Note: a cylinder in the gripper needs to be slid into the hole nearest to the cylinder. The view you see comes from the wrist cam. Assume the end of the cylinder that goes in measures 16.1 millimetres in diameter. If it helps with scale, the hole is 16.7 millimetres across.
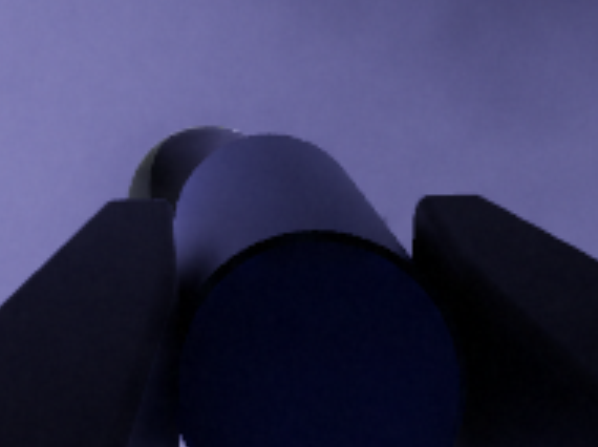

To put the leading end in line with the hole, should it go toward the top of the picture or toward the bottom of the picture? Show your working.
Leading end at (269, 229), hole at (209, 210)
Gap along the axis ≈ 28.4 mm
Pushed straight in, it lands at (293, 175)
Its miss has a component of 37.3 px toward the top of the picture
Scale that way ≈ 9.9 px/mm
Offset = 37.3 / 9.9 = 3.8 mm
So: Down

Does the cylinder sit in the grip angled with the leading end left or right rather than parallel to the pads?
Right

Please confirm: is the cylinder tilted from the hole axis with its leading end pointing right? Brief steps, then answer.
Leading end at (269, 229)
30 mm back along its center line: (295, 305)
If it were straight, that would be at (230, 316)
The difference has a component of 64.1 px right
At about 15.19 px/mm, that's 64.1 / 15.19 = 4.2 mm
Its tail end leans asin(4.2 / 30) = 8° that way, so its leading end points left
So: No

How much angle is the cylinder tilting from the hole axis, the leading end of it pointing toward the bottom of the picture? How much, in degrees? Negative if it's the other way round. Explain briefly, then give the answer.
Leading end at (269, 229)
30 mm back along its center line: (295, 305)
If it were straight, that would be at (230, 316)
The difference has a component of 12.7 px toward the top of the picture
At about 15.29 px/mm, that's 12.7 / 15.29 = 0.8 mm
Its tail end leans asin(0.8 / 30) = 2° that way, so its leading end points toward the bottom of the picture
So: +2

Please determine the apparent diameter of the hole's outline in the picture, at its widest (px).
167 px

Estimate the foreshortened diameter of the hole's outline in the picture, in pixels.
161 px

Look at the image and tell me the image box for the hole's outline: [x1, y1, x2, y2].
[127, 128, 292, 292]

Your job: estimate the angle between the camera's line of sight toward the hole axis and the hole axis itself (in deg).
12°

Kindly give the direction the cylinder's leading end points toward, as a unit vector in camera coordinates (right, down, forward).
[0.02, 0.05, 1.00]

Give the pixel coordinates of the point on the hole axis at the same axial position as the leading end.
(168, 270)
